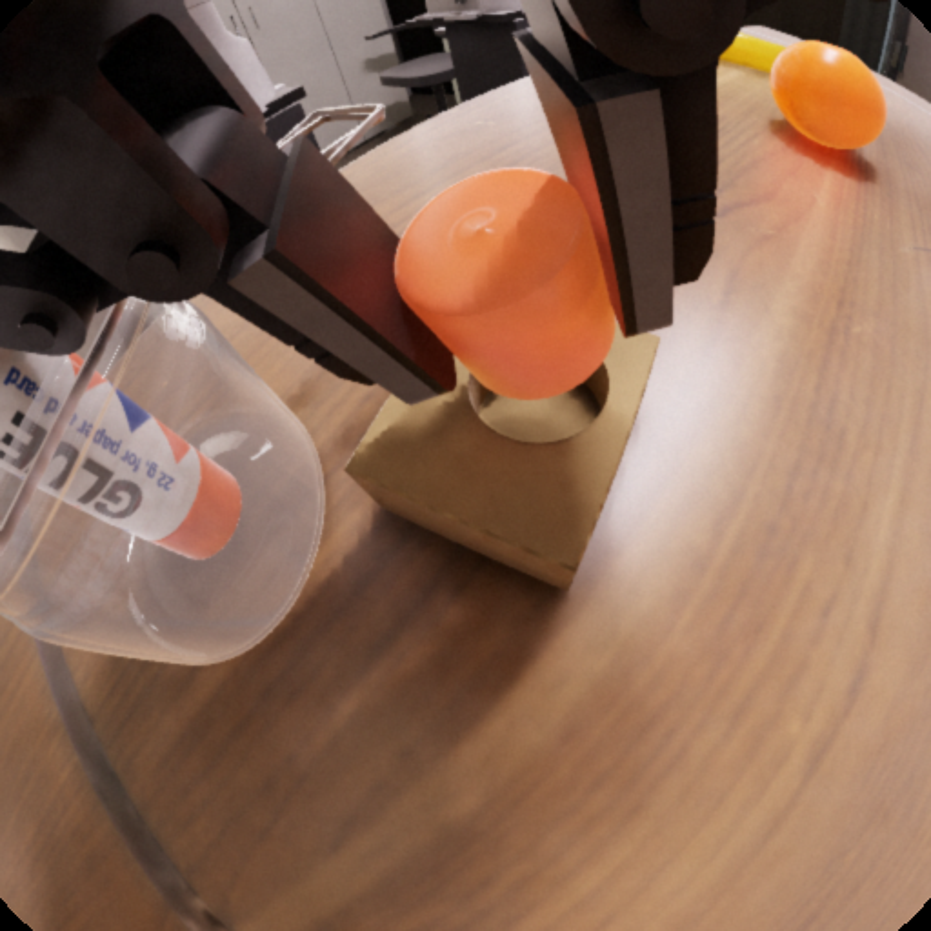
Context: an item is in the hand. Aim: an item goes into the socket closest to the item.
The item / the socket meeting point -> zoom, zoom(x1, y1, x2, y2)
zoom(380, 150, 750, 520)
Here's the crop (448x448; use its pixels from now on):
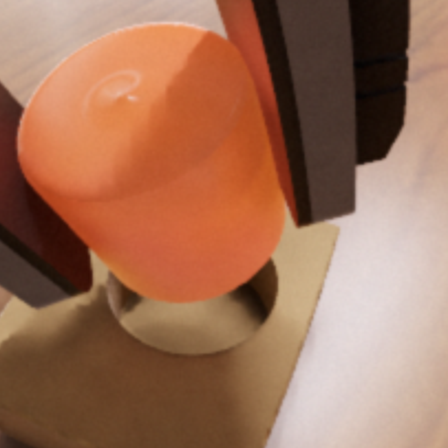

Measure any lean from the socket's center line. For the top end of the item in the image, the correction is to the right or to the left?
right

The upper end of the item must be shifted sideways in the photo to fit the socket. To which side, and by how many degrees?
Right, 14°

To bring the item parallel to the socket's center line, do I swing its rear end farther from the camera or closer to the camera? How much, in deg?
farther, 10 deg
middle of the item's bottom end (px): [189, 214]
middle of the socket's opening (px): [192, 278]
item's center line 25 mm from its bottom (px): [122, 96]
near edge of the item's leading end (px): [198, 302]
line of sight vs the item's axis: 35 deg
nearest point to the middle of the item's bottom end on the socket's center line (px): [188, 216]
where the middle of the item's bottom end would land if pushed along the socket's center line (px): [193, 276]
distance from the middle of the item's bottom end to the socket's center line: 0 mm
